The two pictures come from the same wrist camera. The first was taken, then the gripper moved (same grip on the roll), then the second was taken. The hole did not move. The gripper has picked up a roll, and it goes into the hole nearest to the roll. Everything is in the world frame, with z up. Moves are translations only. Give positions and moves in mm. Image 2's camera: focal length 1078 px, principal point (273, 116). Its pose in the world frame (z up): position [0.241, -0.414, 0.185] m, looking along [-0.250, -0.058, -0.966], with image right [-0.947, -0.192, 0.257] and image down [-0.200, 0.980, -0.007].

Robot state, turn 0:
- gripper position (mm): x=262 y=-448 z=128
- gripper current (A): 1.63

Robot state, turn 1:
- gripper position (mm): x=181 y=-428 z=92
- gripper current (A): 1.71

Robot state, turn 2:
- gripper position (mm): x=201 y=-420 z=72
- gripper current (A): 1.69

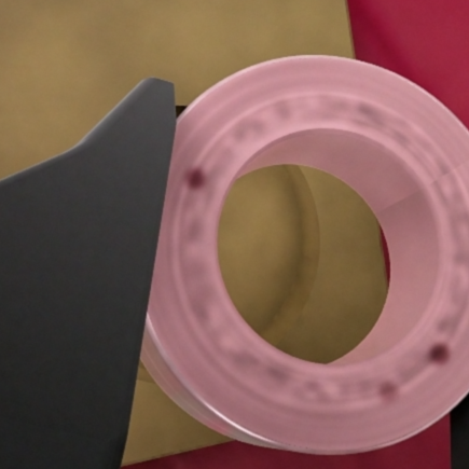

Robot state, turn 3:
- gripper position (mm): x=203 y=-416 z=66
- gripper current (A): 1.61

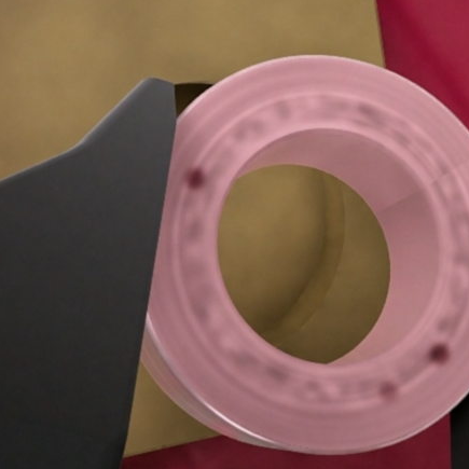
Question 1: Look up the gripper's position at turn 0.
x=262 y=-448 z=128
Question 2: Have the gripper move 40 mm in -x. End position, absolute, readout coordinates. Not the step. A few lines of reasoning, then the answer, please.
Now at x=203 y=-416 z=66
Move by x=-40 y=0 z=0
x: 203 - 40 = 163
y: -416 + 0 = -416
z: 66 + 0 = 66
Answer: x=163 y=-416 z=66
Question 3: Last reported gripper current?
1.61 A
